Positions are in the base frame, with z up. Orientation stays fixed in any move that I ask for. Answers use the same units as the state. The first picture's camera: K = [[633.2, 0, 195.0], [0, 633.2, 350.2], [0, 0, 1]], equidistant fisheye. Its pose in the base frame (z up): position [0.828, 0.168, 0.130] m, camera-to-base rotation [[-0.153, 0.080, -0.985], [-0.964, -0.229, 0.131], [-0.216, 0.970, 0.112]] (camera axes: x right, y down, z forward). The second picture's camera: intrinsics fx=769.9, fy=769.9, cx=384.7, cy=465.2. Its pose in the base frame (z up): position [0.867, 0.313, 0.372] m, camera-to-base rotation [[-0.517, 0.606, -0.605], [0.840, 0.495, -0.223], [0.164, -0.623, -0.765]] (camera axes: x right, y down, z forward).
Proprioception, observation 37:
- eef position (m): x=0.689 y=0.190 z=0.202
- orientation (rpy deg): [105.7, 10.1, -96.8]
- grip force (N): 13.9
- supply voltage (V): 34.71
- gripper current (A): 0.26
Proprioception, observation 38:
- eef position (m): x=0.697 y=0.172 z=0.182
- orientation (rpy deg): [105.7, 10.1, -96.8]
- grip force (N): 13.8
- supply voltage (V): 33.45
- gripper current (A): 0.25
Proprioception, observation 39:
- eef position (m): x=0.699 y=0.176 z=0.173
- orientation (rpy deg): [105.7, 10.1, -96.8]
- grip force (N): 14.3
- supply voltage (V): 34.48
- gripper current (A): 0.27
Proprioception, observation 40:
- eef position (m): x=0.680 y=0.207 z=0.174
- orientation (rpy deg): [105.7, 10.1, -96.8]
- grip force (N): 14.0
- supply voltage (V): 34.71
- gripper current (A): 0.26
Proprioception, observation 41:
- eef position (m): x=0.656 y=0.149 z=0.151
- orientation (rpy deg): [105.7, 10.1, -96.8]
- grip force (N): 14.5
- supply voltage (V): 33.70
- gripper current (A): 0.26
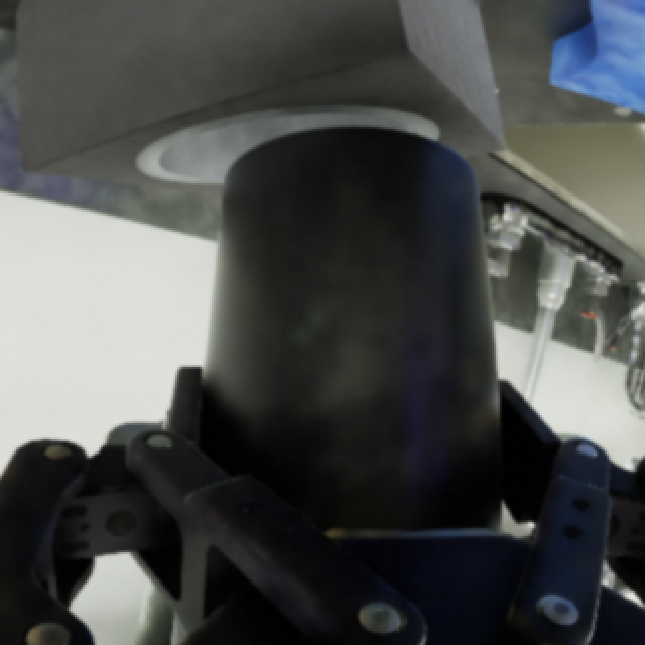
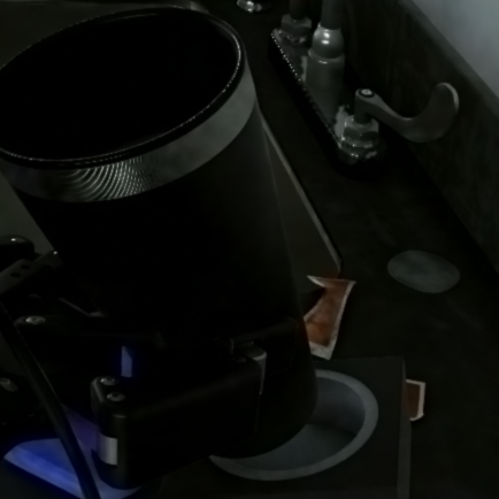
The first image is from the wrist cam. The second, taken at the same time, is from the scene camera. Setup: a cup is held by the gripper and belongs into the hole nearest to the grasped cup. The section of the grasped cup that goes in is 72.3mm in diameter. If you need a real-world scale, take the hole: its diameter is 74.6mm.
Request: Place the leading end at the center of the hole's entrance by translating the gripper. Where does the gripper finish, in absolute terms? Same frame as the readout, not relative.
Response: x=0.648 y=0.168 z=0.145

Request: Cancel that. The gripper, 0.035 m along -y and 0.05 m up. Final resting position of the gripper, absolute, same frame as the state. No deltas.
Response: x=0.656 y=0.114 z=0.201

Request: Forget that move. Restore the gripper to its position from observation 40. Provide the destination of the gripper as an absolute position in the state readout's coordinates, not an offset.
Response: x=0.680 y=0.207 z=0.174
